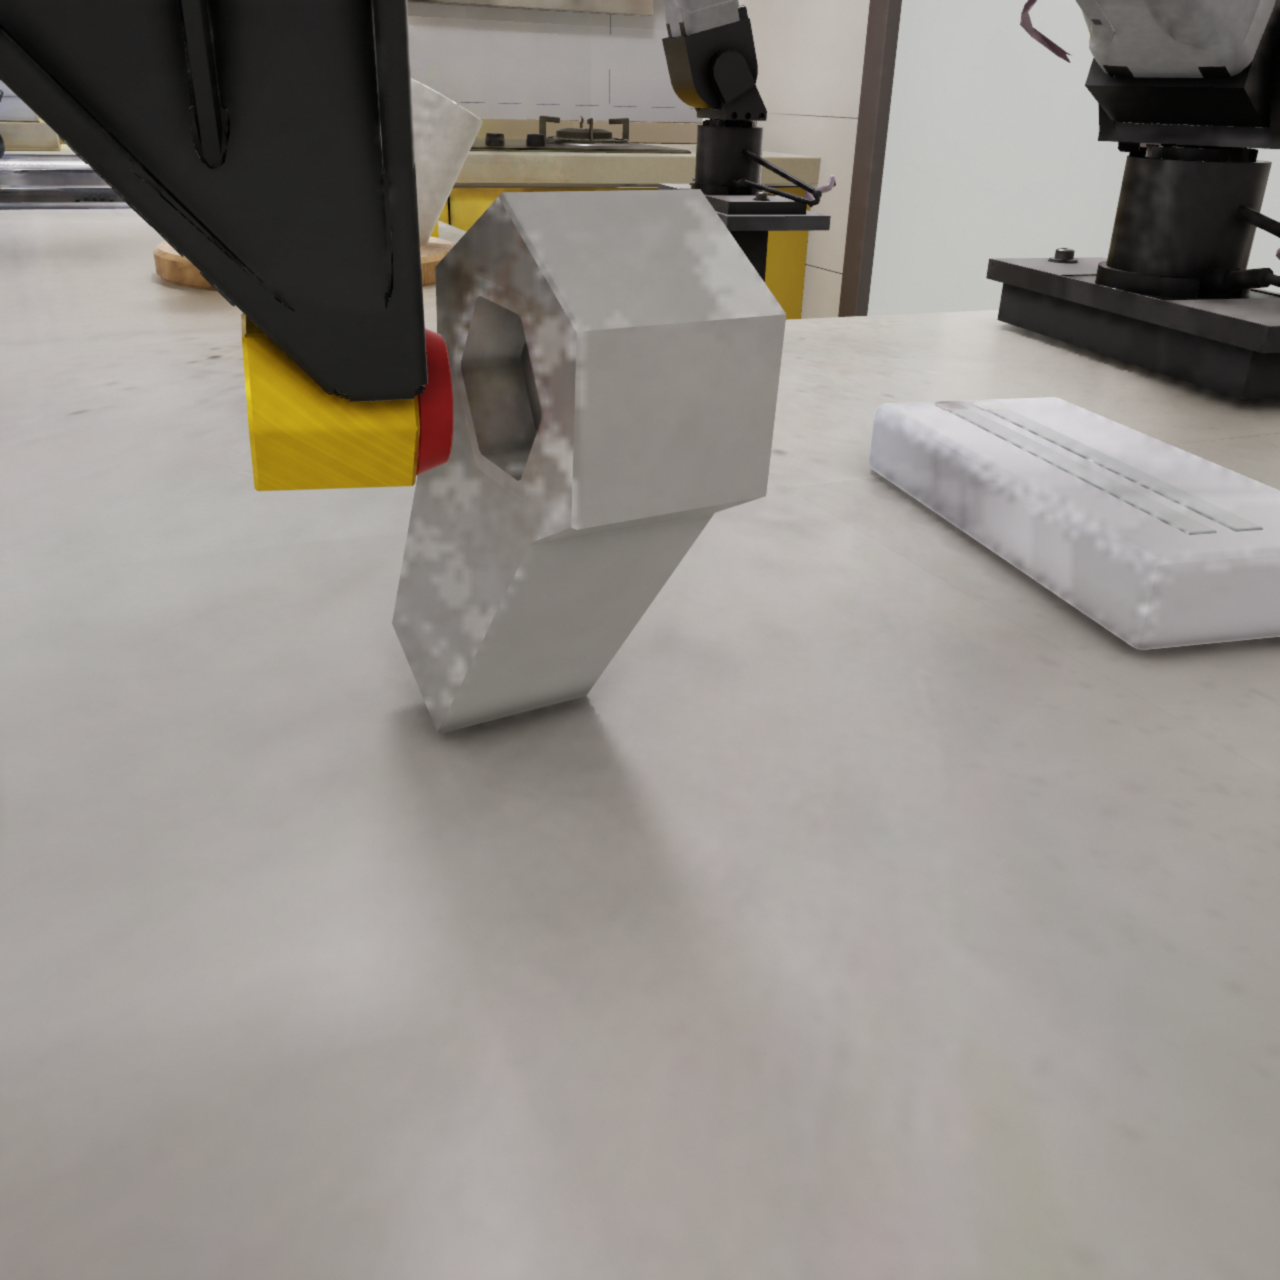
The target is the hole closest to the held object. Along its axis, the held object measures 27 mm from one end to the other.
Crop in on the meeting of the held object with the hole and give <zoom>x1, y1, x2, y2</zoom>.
<zoom>150, 180, 590, 620</zoom>
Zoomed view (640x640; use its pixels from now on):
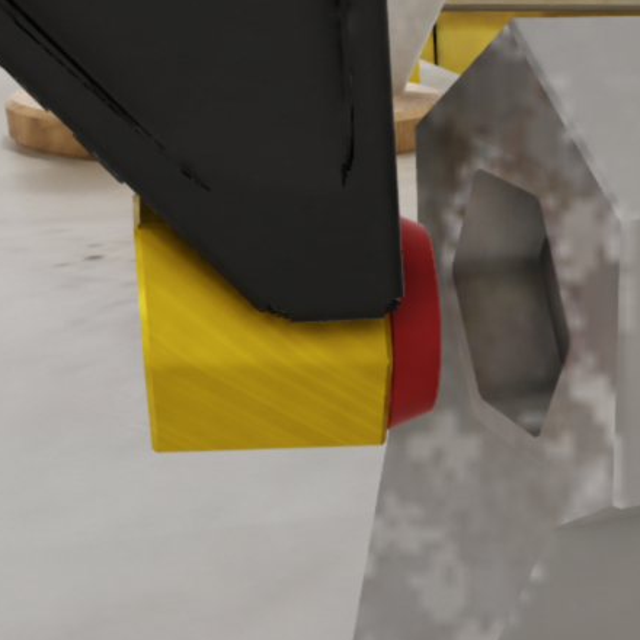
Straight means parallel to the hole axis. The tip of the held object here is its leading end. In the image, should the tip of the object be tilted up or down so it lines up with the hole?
up
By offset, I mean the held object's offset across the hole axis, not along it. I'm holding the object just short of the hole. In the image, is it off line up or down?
down
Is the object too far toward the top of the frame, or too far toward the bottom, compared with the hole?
Too far toward the bottom
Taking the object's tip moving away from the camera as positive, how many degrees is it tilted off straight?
-13°
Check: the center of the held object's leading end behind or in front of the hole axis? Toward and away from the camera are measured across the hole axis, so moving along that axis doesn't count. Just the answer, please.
Behind
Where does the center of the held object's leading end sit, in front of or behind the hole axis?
Behind
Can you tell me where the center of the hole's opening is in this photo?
(507, 303)
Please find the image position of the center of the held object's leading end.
(427, 318)
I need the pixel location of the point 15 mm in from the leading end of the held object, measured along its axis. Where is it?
(272, 320)
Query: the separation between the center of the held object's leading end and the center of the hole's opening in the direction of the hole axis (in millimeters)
7 mm
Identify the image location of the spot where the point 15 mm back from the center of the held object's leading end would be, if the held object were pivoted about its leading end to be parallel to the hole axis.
(280, 334)
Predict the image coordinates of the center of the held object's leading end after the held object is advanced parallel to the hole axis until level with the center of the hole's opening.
(490, 312)
